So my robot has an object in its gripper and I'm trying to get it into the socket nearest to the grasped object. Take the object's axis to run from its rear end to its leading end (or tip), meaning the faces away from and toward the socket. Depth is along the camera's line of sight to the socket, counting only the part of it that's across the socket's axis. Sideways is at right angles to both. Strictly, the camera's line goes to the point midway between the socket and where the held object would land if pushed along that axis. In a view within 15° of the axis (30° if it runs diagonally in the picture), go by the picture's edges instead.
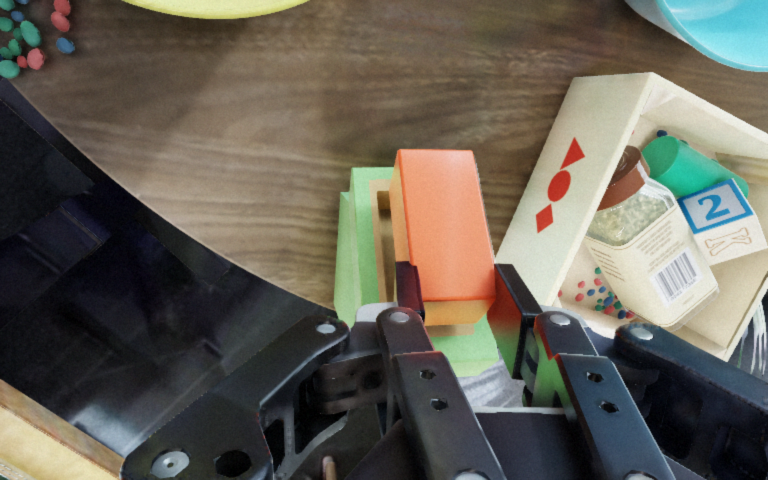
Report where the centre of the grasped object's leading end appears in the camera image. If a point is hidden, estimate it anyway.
(430, 253)

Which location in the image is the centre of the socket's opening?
(418, 252)

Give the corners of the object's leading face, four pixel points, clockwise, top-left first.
(388, 189), (454, 189), (477, 324), (401, 327)

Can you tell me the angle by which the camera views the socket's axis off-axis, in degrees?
27.0°

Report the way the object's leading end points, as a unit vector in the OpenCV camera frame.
[-0.14, 0.44, 0.89]

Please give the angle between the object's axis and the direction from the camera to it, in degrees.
27.9°

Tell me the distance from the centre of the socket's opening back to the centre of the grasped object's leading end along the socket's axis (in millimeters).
7 mm

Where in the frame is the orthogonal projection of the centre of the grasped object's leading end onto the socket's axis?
(421, 244)

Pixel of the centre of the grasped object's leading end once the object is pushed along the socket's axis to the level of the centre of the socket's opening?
(427, 260)

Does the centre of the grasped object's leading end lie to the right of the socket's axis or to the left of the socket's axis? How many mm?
right, 5 mm

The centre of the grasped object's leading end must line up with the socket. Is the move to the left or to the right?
left

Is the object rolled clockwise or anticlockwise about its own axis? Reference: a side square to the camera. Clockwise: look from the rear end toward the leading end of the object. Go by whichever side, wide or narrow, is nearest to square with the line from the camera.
anticlockwise

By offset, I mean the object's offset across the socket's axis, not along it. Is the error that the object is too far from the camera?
No

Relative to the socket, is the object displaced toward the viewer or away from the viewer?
Toward the viewer

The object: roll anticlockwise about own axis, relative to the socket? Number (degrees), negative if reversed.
-0.2
